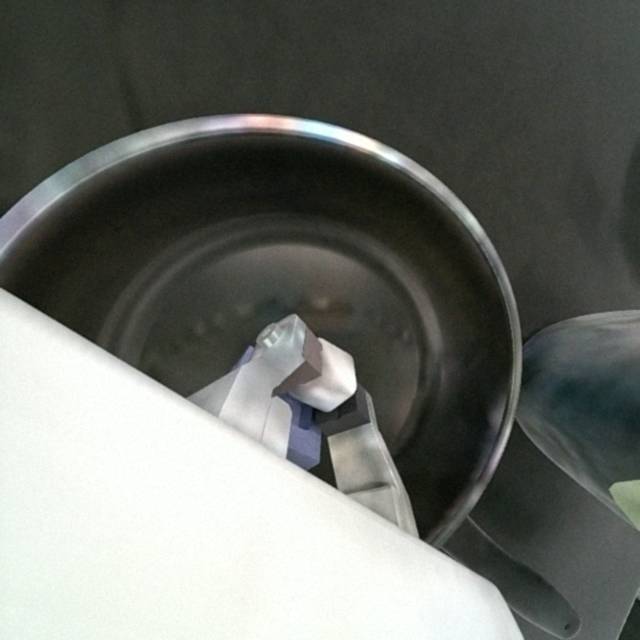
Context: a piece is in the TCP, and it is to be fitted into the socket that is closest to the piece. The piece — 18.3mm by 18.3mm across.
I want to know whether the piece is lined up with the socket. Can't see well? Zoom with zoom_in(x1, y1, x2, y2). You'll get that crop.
zoom_in(230, 340, 350, 460)
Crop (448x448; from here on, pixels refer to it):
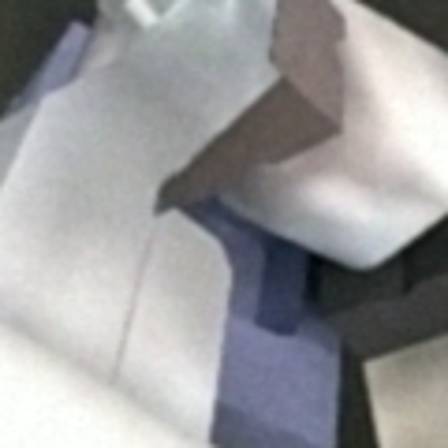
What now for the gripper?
Turn the piece 3 deg clockwise, as seen from its back end. Move the piece 0.22 cm to the far side. Then push it straight in.
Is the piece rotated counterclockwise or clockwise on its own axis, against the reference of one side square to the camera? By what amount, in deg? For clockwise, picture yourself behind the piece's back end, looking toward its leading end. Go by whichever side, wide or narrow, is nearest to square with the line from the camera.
Counterclockwise, 33 deg
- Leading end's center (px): (293, 175)
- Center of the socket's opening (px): (238, 232)
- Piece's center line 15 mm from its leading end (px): (381, 95)
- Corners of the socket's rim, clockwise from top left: (185, 132), (313, 200), (298, 345), (143, 272)
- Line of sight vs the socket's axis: 44 deg
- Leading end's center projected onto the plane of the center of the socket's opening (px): (225, 239)
